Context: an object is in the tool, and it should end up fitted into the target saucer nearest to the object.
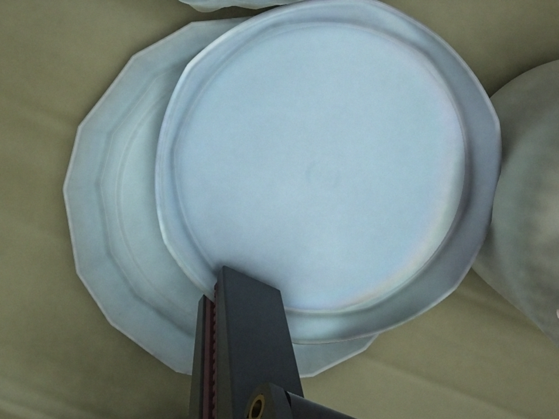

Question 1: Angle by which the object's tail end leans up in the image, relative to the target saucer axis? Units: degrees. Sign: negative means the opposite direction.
-1
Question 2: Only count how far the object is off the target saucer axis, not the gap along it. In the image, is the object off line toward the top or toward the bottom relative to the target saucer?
Toward the top
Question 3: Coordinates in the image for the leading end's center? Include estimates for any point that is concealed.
(322, 175)
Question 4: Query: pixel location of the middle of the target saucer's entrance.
(256, 212)
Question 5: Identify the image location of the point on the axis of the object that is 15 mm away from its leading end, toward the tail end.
(328, 182)
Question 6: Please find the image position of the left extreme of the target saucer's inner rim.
(66, 214)
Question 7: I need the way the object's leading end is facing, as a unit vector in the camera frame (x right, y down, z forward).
[-0.03, -0.24, 0.97]
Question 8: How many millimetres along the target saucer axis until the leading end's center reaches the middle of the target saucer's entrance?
Unclear when looking along the axis: probably 0 to 14 mm. A side view would settle it.
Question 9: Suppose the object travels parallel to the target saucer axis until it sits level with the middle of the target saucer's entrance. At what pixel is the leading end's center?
(317, 170)
